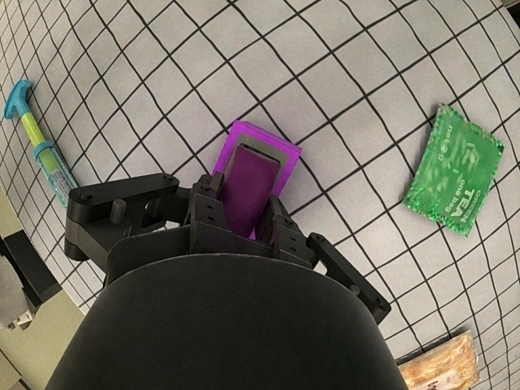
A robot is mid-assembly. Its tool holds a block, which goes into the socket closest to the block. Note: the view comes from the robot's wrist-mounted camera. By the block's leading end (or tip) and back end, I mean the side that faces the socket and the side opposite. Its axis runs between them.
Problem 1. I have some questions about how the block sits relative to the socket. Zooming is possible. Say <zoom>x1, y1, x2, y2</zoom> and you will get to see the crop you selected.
<zoom>180, 80, 350, 250</zoom>
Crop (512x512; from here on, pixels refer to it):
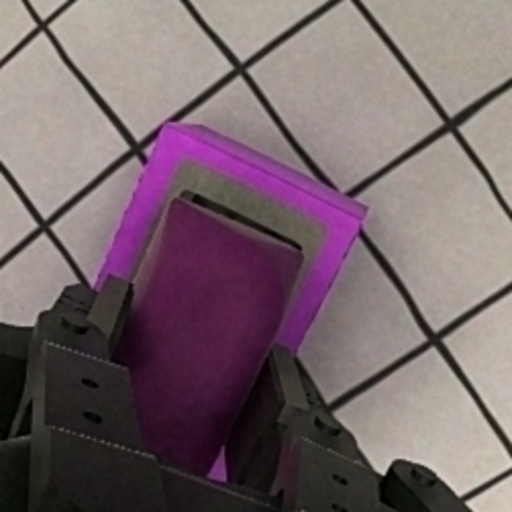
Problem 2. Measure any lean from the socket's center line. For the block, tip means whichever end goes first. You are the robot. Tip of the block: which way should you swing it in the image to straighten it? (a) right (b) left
a
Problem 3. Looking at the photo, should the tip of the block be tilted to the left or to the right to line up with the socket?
To the right.
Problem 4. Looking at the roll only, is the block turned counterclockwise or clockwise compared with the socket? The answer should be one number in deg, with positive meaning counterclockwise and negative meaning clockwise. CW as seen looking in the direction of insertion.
1
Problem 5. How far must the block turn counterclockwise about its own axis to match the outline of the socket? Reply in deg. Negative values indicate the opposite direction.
-1
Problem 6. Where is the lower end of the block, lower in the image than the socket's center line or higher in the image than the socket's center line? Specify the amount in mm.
0.7 mm higher
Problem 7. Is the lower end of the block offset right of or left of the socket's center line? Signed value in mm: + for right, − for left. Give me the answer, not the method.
0.5
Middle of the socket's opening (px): [189, 333]
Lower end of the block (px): [179, 342]
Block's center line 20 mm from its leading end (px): [181, 365]
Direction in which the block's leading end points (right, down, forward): [-0.09, -0.25, 0.96]
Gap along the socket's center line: 11.9 mm
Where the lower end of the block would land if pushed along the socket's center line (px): [191, 330]
